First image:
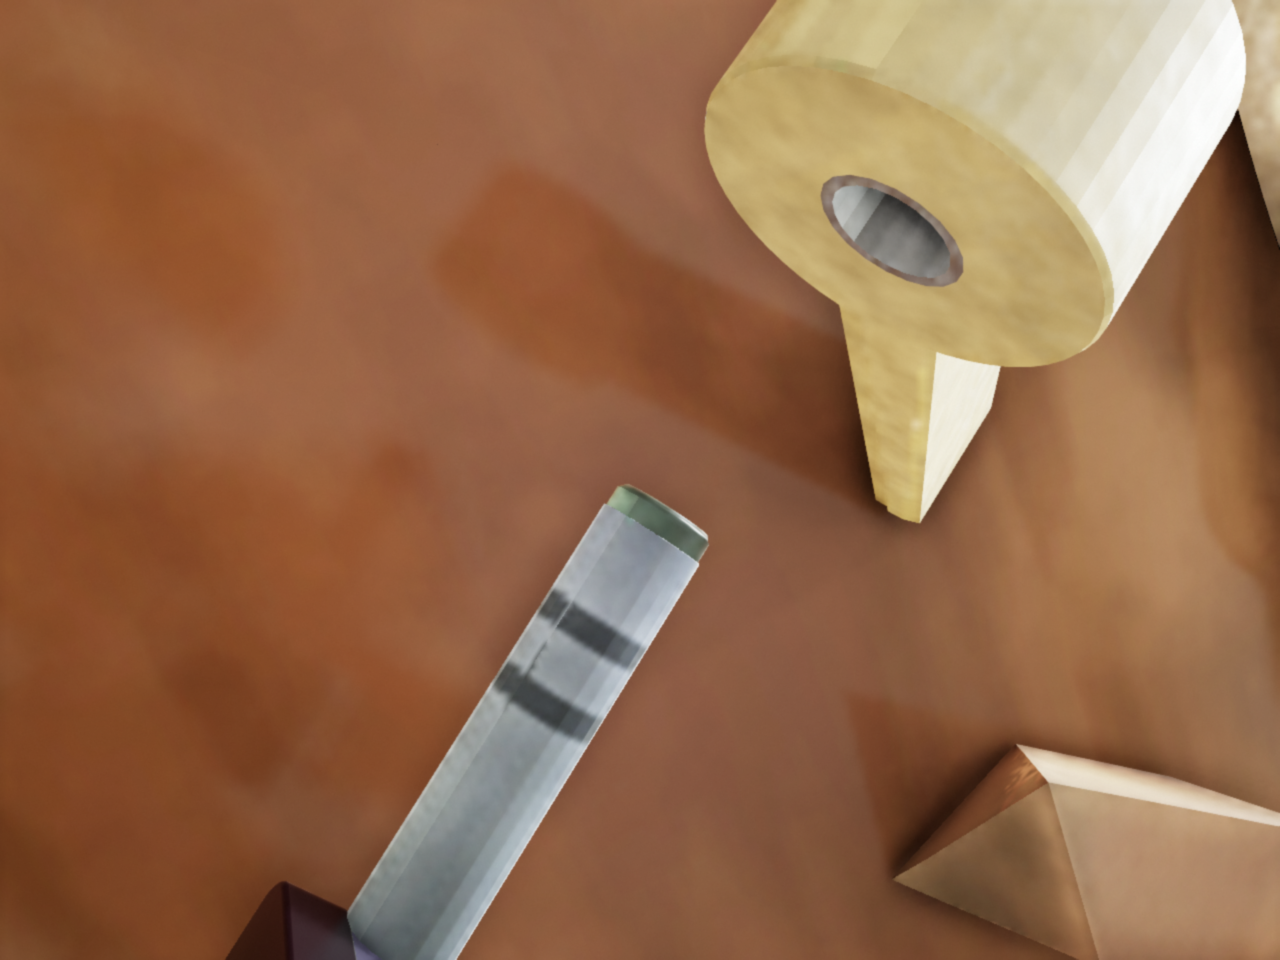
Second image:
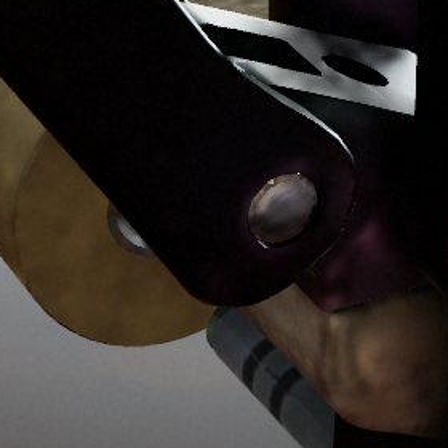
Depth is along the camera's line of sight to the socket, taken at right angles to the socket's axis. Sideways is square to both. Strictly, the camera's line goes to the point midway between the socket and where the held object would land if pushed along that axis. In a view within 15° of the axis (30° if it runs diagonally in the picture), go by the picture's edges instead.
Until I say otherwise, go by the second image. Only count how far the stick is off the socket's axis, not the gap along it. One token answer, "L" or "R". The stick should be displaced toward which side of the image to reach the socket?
R
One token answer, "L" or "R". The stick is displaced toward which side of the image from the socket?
L
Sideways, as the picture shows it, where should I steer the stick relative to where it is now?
Further right
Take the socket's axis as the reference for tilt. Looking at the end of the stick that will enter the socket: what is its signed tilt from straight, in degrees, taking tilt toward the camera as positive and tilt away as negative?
4.6°
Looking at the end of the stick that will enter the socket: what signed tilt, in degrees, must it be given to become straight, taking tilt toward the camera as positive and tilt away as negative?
-4.6°
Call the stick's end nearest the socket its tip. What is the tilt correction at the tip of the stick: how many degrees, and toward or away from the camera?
4.6° away from the camera
